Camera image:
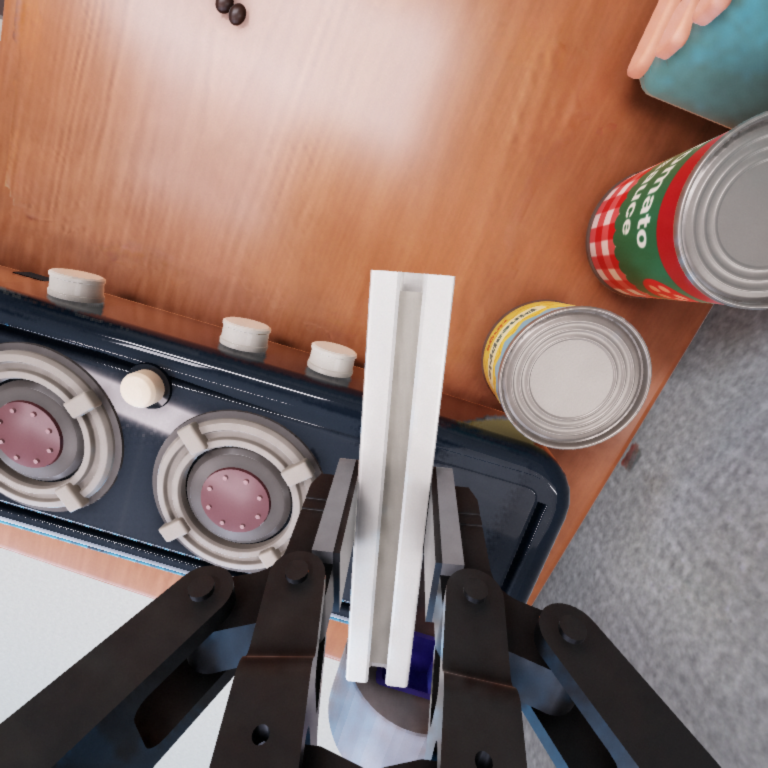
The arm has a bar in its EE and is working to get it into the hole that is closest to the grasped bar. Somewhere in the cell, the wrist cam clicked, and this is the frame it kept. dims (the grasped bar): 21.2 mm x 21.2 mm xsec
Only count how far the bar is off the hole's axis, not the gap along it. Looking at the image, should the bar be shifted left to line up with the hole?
No
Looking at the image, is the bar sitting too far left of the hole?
Yes
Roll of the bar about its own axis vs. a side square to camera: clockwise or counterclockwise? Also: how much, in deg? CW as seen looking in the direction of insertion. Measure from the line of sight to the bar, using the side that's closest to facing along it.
0 degrees
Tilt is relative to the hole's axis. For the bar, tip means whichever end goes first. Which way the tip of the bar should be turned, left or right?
It should be turned to the left.
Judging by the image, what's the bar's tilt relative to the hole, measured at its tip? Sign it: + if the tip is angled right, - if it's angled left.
11°
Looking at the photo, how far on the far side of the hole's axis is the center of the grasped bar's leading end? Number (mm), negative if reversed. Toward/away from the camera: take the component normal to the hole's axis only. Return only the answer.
-10.1
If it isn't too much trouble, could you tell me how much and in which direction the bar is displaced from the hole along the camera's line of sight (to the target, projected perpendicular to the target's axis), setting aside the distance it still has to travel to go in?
10.1 mm toward the camera
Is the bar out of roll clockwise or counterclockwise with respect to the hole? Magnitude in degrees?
Counterclockwise, 1 degree
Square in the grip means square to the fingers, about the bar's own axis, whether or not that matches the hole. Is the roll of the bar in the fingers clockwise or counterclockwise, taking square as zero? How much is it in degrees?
0 degrees
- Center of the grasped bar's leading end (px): (378, 655)
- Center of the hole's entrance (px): (412, 659)
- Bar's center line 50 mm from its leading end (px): (389, 536)
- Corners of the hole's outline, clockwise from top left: (386, 626), (439, 642), (442, 697), (381, 679)
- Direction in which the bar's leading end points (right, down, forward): [-0.07, 0.96, 0.27]
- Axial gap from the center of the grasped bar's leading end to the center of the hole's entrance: 4.8 mm
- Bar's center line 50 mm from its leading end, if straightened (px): (419, 540)
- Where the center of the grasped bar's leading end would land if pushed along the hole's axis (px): (375, 665)
